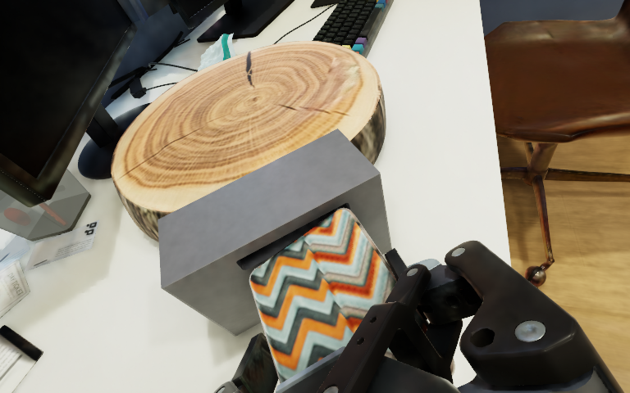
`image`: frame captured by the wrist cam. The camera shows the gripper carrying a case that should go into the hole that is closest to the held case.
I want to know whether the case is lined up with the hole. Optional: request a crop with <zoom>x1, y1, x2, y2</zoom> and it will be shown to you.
<zoom>200, 170, 400, 370</zoom>
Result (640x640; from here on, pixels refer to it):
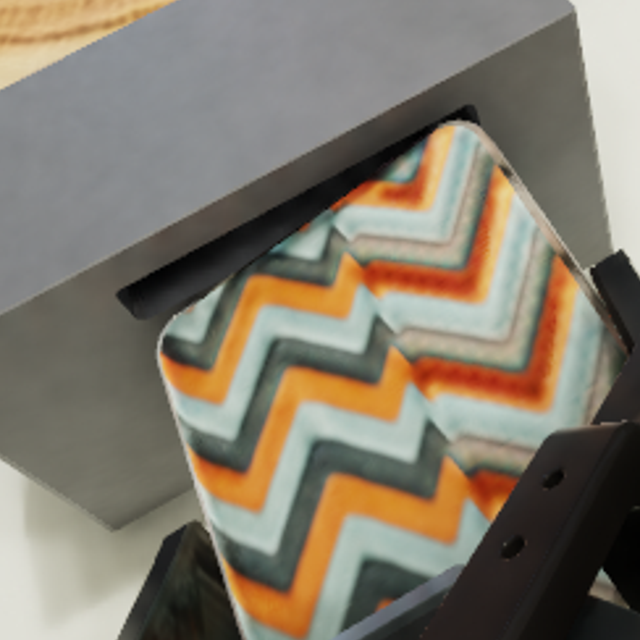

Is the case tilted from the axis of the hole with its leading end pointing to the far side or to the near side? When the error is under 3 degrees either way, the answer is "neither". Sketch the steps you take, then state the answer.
Leading end at (315, 231)
50 mm back along its center line: (420, 450)
If it were straight, that would be at (419, 442)
The difference has a component of 8.1 px to the far side
At about 2.5 px/mm, that's 8.1 / 2.5 = 3.2 mm
Its tail end leans asin(3.2 / 50) = 4° that way, so its leading end points to the near side
So: near side

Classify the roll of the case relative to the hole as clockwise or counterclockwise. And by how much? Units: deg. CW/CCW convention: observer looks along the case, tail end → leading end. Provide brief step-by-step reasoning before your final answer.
Across its leading end, its midline runs from (173, 333) to (463, 124)
Matched to the hole, that would run from (150, 317) to (475, 146)
So it's rolled about 14° counterclockwise
So: 14 degrees counterclockwise

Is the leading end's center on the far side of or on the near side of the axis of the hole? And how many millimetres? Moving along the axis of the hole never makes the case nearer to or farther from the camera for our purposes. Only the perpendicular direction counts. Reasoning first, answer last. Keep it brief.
Leading end at (315, 231), hole at (306, 212)
Gap along the axis ≈ 3.1 mm
Pushed straight in, it lands at (310, 220)
Its miss has a component of 8.6 px to the far side
Scale that way ≈ 2.99 px/mm
Offset = 8.6 / 2.99 = 2.9 mm
So: 2.9 mm to the far side
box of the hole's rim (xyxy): [112, 101, 484, 323]
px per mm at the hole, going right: 4.9
